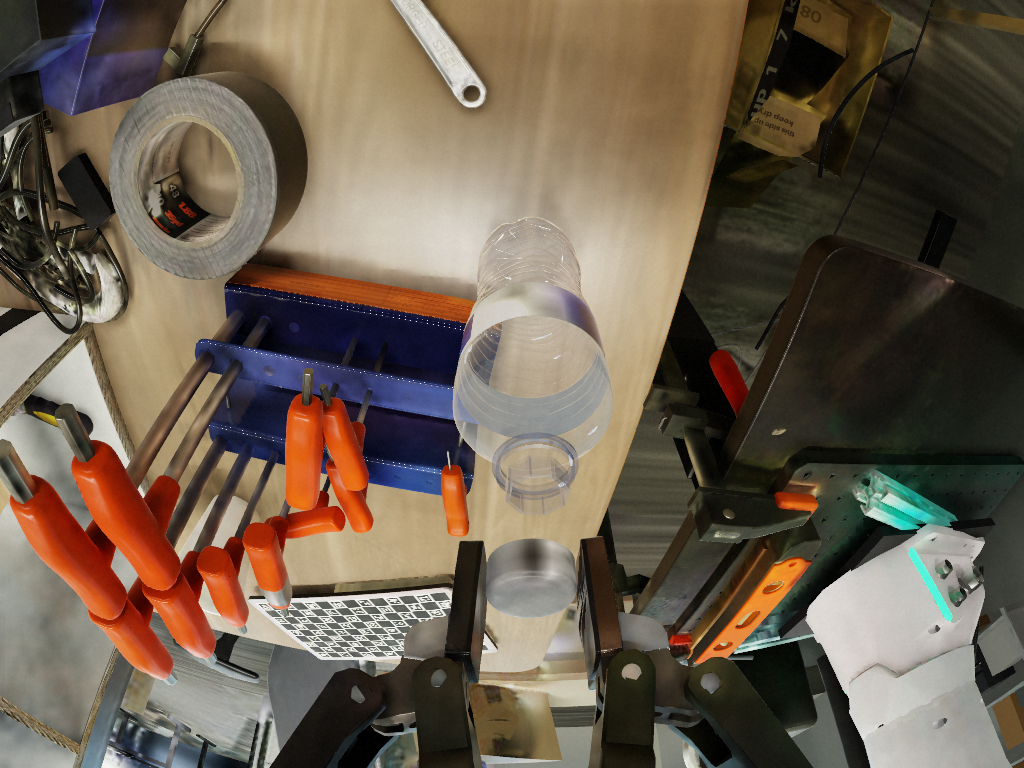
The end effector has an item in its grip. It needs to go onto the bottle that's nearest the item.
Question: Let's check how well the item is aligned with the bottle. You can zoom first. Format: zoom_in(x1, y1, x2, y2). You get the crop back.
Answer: zoom_in(460, 410, 650, 600)
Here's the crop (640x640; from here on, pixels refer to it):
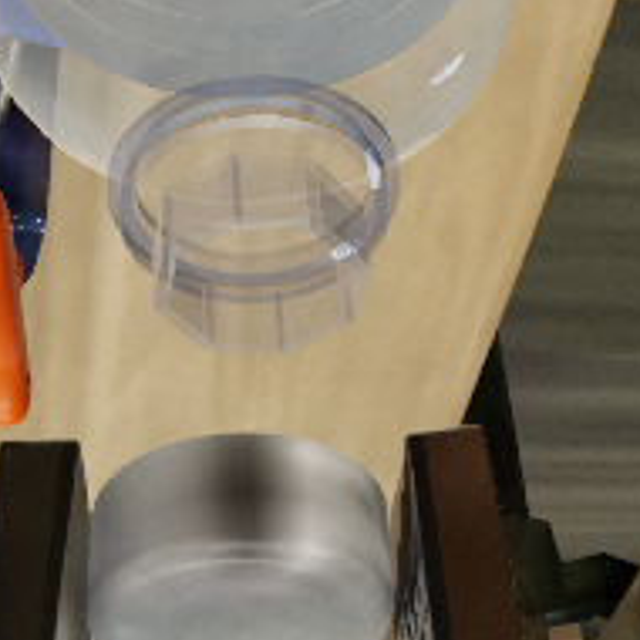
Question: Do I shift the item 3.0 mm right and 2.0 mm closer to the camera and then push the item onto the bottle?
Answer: Yes. It's already straight, so go ahead.
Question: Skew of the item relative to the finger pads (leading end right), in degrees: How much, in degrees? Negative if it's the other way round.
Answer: 1
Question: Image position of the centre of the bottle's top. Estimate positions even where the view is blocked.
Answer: (261, 288)
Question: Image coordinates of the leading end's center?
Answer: (239, 523)
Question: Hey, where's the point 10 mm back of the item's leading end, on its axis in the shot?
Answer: (241, 618)
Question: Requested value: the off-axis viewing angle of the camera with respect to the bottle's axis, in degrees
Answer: 49 deg
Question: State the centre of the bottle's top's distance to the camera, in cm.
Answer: 16.6 cm
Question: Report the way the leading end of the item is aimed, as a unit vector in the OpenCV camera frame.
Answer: [0.01, -0.58, 0.82]
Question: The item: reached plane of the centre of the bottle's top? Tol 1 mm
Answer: No
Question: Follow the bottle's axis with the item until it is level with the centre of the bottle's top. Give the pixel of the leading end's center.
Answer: (231, 303)
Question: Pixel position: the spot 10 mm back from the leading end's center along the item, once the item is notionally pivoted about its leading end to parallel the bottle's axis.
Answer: (242, 619)
